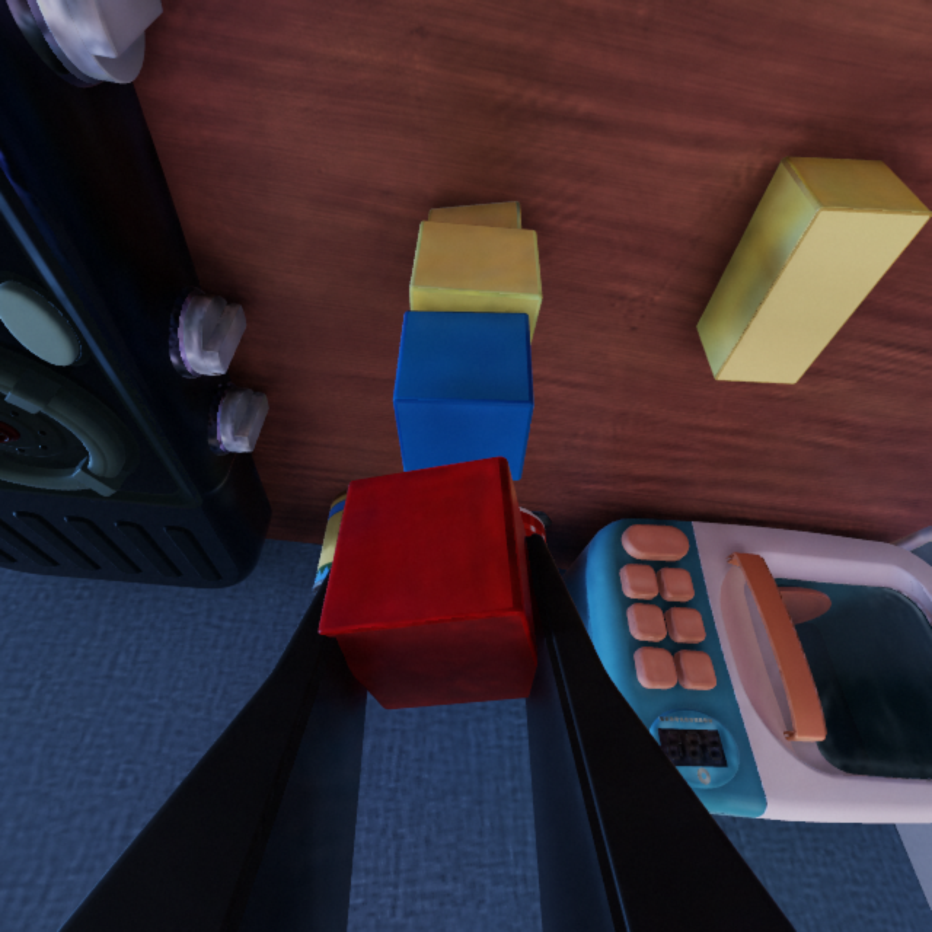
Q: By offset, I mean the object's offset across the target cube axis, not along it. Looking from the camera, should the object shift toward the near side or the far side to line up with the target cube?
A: Far side
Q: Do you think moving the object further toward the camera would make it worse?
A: Yes
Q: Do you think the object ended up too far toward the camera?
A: Yes
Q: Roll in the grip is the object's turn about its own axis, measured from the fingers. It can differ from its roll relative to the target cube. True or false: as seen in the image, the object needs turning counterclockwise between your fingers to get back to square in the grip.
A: False
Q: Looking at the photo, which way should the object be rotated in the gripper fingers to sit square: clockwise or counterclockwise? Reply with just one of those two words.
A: clockwise
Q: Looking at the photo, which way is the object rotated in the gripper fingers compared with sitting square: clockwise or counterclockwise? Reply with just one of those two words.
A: counterclockwise
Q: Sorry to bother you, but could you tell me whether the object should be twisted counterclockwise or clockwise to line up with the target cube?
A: Clockwise
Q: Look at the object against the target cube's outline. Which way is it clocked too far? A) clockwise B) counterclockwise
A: B
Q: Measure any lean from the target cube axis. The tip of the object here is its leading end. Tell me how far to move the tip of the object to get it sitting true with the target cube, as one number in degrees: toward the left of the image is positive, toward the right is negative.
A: -2°
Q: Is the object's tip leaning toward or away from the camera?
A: It's leaning away from the camera.
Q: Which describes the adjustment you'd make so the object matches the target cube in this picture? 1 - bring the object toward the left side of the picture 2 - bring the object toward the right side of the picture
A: 2
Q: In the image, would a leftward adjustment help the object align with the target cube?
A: No
